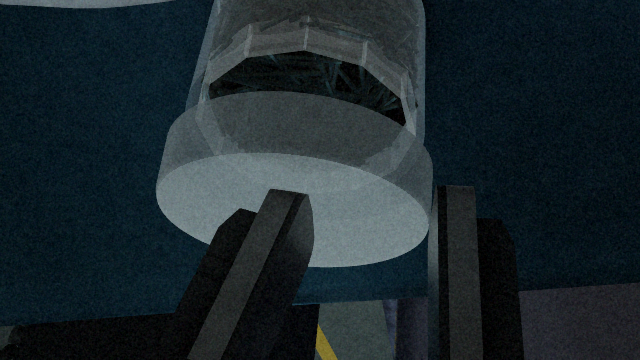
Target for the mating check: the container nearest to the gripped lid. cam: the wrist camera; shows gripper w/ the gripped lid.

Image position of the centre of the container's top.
(304, 128)

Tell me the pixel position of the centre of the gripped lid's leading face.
(299, 165)

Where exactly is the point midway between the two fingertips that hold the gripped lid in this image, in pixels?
(363, 234)

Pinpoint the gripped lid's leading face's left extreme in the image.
(167, 148)

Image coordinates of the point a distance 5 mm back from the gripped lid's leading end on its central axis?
(296, 187)

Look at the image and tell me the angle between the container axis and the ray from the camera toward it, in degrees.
49

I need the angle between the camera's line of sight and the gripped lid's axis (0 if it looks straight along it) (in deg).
63

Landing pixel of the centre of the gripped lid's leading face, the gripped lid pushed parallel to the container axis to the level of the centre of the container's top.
(305, 122)

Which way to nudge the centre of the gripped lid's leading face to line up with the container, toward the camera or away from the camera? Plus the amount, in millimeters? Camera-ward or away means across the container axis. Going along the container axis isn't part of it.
1.9 mm away

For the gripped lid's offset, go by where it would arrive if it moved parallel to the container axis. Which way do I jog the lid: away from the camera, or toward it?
away

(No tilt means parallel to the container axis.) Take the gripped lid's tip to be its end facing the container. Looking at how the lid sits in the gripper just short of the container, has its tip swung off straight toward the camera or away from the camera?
Its tip has swung 11° toward the camera.
